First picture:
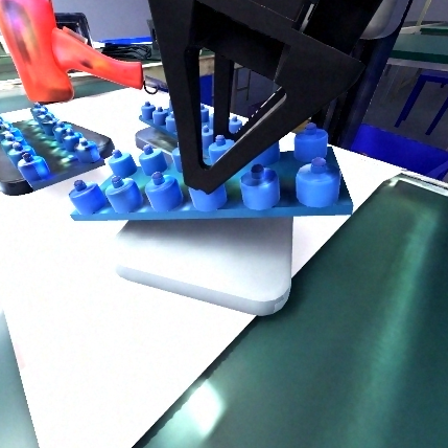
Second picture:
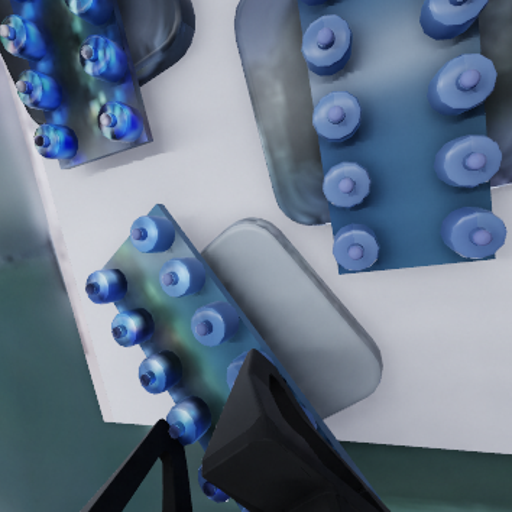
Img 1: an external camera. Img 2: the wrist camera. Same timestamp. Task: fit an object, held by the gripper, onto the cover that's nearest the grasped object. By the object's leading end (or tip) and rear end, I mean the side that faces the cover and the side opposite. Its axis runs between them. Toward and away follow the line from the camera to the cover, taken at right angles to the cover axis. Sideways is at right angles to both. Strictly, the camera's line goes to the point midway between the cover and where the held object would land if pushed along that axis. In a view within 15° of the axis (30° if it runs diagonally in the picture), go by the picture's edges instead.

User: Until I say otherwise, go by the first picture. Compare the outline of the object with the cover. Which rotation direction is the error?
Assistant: Counterclockwise
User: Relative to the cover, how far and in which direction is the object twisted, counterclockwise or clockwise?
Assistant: It's twisted 3° counterclockwise.
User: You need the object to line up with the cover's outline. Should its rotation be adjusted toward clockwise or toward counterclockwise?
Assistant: It should be adjusted toward clockwise.
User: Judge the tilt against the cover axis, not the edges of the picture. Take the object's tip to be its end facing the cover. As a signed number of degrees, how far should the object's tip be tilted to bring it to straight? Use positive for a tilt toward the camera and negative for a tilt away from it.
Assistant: -4°
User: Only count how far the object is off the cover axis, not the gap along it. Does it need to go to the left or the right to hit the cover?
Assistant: right
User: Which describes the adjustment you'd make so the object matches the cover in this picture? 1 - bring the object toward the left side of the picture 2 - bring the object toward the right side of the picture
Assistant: 2
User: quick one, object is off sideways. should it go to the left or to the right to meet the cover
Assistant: to the right
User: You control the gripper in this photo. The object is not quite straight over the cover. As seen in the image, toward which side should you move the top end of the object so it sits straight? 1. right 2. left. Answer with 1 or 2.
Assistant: 1
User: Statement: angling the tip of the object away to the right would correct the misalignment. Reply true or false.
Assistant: false
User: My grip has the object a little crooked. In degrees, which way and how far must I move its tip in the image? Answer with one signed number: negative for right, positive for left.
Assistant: 13°
